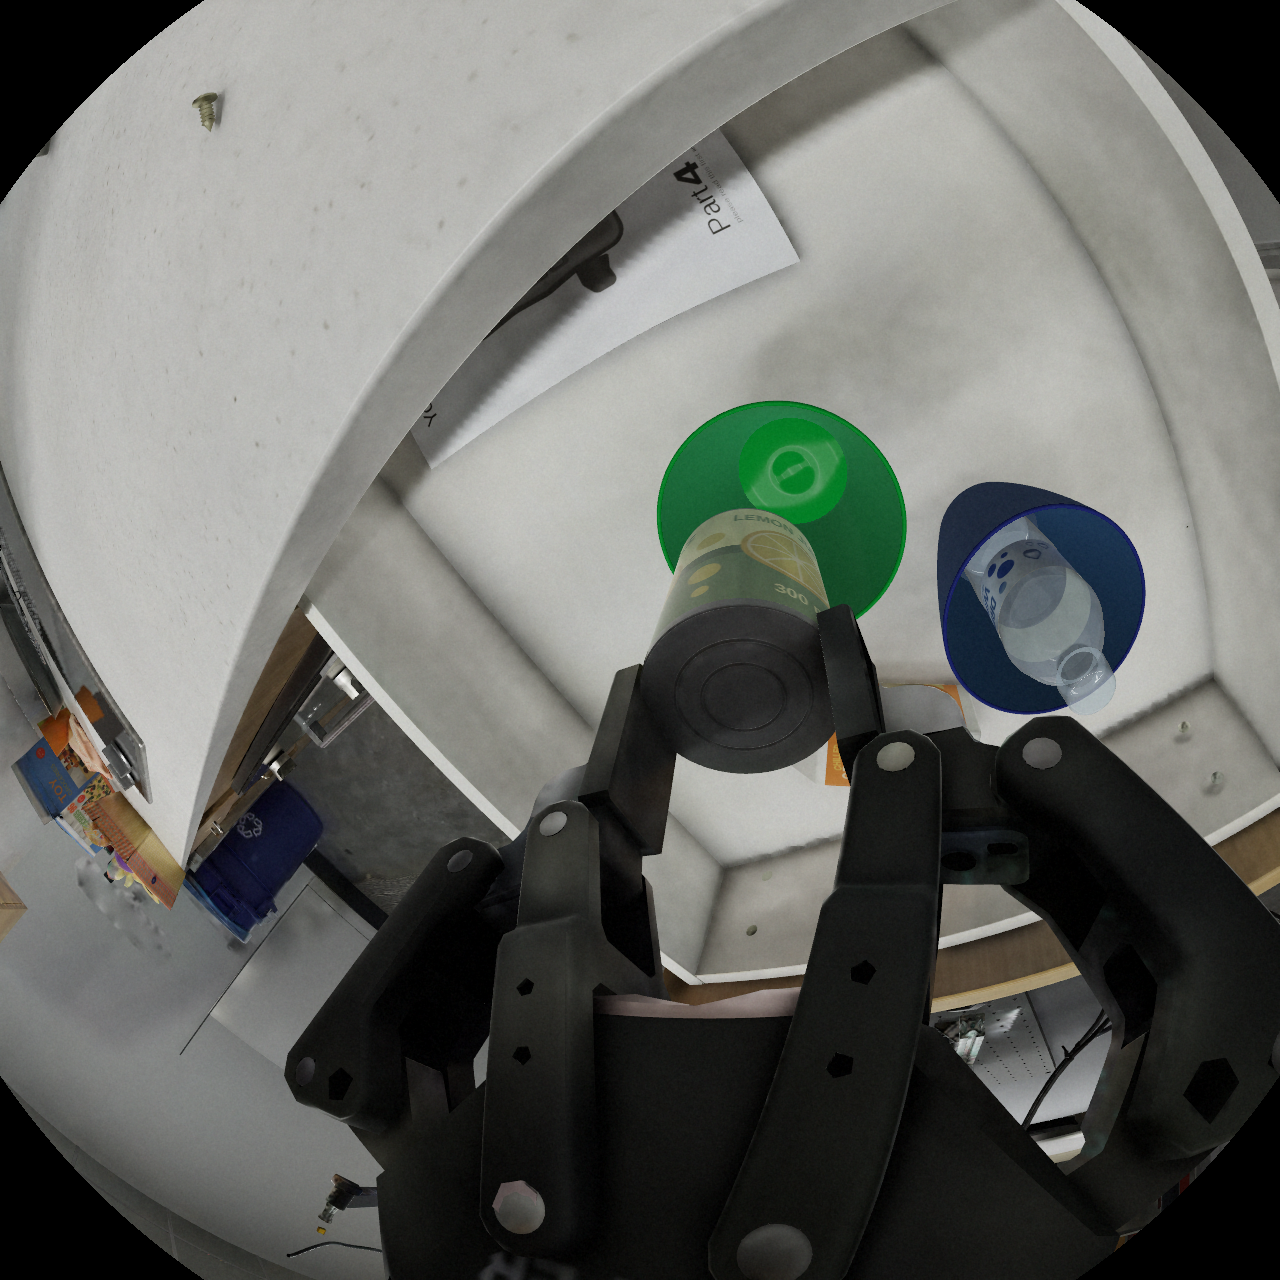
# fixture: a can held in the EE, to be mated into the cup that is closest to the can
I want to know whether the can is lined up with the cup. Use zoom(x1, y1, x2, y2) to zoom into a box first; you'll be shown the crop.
zoom(530, 250, 1100, 820)
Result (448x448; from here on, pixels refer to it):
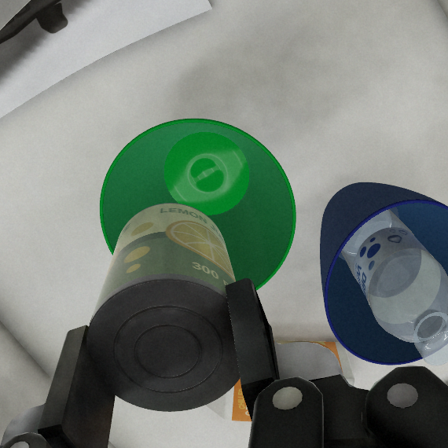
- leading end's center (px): [171, 254]
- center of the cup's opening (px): [196, 219]
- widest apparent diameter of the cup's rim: 192 px
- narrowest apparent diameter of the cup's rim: 179 px
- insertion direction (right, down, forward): [0.31, -0.51, 0.80]
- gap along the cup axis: 7 mm
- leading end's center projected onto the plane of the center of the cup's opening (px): [173, 247]
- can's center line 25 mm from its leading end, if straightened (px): [161, 284]

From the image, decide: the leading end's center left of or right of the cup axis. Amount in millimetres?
6 mm left

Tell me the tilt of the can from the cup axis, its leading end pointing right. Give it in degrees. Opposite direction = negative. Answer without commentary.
-7

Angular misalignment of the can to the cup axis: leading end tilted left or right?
left

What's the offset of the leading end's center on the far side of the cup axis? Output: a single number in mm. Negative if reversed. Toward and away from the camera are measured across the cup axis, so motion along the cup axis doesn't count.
14

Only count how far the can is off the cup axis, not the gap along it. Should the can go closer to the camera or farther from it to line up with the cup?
Closer

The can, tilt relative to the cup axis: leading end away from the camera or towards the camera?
away
